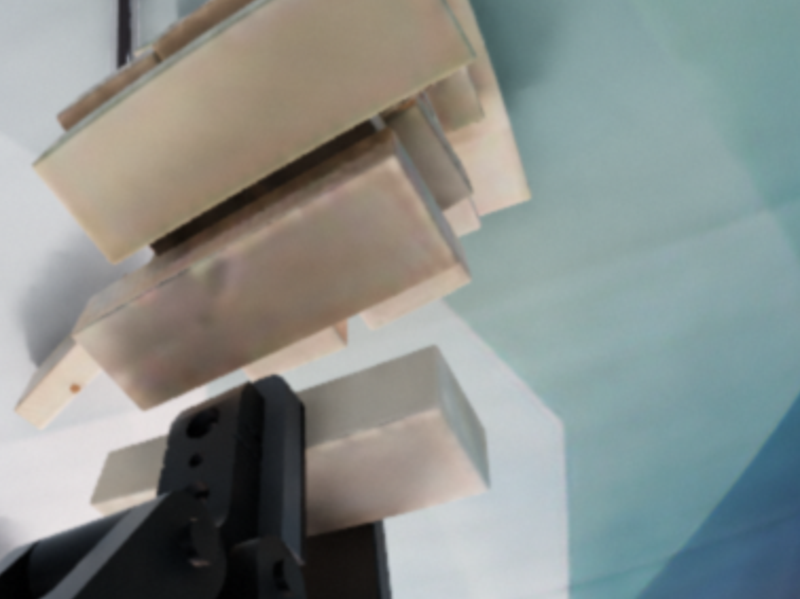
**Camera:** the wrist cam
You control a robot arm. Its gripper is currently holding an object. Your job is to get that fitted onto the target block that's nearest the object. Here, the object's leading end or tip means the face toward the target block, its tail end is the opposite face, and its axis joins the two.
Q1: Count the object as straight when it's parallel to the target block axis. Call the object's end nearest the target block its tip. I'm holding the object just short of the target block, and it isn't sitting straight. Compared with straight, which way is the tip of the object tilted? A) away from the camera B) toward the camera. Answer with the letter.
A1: B
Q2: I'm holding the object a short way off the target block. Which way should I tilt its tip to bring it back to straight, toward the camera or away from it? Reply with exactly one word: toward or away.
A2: away
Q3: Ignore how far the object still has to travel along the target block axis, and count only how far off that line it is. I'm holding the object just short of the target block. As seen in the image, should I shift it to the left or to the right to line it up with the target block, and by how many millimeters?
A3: To the left, 11 mm
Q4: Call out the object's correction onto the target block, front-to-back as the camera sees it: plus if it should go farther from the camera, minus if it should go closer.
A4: -25 mm
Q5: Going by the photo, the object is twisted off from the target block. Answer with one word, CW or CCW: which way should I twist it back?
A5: CCW
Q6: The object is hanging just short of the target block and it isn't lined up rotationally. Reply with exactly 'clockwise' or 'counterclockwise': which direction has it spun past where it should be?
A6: clockwise
